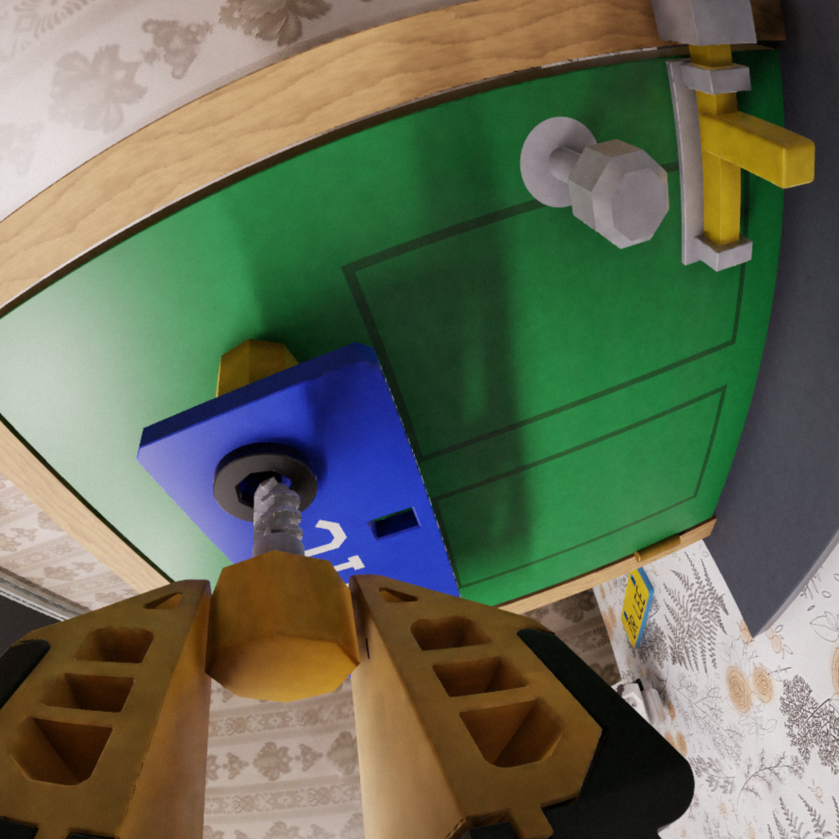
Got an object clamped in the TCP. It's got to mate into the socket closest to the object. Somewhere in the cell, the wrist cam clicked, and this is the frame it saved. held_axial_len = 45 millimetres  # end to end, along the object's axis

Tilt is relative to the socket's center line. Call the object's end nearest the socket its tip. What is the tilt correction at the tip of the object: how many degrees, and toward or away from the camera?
6° toward the camera
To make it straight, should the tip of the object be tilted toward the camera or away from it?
The tip should be tilted 6° toward the camera.
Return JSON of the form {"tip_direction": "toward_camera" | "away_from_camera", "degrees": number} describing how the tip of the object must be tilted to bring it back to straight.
{"tip_direction": "toward_camera", "degrees": 6}
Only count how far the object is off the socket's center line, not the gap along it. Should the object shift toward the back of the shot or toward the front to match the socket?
Toward the back
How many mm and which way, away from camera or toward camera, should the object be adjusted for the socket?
1.5 mm away from the camera.
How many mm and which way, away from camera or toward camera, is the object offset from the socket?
1.5 mm toward the camera.
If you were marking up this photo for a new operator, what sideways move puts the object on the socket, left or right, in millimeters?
Left, 2.6 mm
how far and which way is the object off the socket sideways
2.6 mm right
